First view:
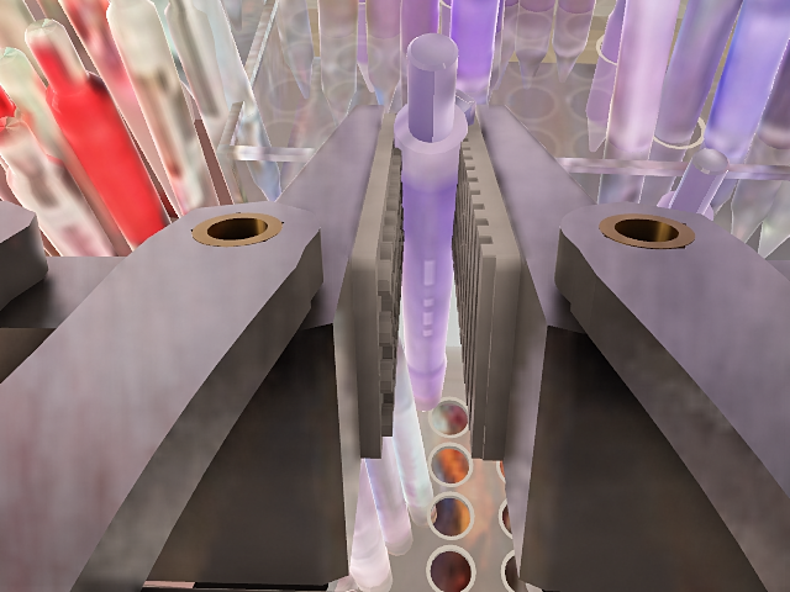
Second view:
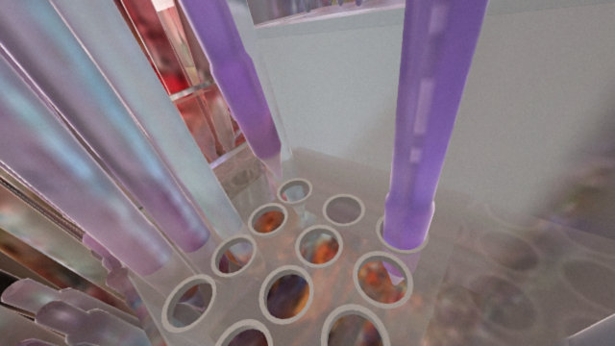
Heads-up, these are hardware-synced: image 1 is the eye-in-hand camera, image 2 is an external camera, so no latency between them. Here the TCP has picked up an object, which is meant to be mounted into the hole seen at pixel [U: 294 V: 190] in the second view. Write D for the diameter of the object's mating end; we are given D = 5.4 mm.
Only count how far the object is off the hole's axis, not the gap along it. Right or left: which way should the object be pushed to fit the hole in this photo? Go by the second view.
It should be pushed to the right.
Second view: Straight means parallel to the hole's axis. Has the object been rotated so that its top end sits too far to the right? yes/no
no
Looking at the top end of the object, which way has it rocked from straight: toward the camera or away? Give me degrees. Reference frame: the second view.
Toward the camera, 4°
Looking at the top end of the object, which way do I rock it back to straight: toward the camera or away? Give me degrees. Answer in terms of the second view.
Away from the camera, 4°
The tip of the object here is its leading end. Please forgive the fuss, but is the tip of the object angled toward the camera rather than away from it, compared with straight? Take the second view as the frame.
No
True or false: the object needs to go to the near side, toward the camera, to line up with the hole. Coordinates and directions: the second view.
True
